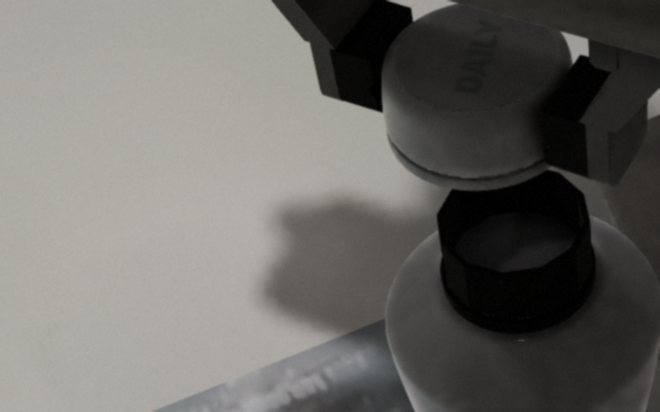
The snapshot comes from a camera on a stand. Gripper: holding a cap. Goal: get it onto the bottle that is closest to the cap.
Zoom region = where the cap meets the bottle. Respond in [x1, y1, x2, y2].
[320, 40, 660, 380]
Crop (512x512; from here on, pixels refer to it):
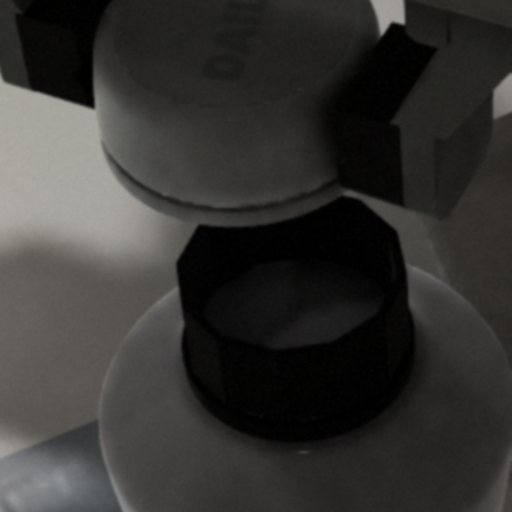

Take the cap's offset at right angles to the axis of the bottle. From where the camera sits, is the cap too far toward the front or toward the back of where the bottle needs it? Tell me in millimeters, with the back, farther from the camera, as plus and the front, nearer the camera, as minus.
-1.4 mm

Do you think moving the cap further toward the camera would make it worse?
Yes

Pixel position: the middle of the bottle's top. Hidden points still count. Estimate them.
(290,268)

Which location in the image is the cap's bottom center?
(244,125)

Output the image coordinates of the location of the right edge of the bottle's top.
(406,255)

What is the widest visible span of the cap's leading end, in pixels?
289

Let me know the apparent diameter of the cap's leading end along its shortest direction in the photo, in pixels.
198

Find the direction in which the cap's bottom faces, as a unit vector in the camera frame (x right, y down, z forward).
[0.15, 0.68, 0.71]

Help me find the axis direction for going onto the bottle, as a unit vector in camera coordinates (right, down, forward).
[0.15, 0.68, 0.72]

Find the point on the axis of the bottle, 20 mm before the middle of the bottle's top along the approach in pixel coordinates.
(280,174)

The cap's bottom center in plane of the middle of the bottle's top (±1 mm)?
No

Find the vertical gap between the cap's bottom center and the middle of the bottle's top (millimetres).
31.9

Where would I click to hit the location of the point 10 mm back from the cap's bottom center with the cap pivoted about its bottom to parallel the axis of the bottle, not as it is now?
(238,72)

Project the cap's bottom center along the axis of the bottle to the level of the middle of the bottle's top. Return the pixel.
(262,278)
